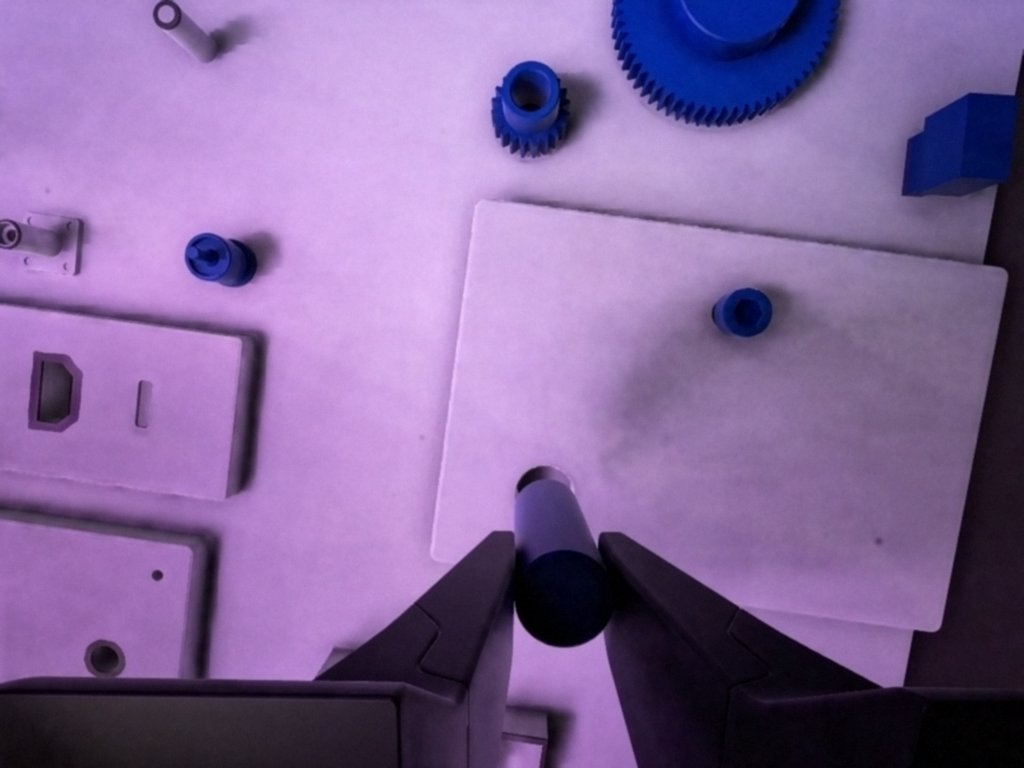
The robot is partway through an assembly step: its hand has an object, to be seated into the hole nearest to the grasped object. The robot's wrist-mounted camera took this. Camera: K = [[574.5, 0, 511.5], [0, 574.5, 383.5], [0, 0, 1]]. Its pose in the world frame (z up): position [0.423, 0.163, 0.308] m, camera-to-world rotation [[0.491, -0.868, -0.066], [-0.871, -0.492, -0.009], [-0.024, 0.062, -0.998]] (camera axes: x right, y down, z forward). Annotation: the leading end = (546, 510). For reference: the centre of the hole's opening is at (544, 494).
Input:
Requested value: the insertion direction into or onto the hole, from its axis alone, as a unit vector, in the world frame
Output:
[0.00, 0.00, -1.00]

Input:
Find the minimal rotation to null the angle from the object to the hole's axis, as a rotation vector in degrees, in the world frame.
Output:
[-1, -1, 0]

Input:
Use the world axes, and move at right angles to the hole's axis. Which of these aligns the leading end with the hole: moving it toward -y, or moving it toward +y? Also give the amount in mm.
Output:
1.9 mm -y

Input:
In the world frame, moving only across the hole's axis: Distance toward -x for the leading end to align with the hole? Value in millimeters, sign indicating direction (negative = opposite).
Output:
2.3

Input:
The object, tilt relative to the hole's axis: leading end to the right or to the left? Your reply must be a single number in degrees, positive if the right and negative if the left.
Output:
-1

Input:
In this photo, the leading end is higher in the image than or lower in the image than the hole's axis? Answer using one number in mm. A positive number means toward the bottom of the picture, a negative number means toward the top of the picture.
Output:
-3.0

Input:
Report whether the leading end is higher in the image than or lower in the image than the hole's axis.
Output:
Higher
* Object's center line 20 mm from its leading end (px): (551, 537)
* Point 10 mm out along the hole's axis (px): (546, 504)
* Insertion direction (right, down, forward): [0.02, -0.06, 1.00]
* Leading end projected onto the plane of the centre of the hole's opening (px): (543, 484)
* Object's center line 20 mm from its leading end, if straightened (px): (549, 538)
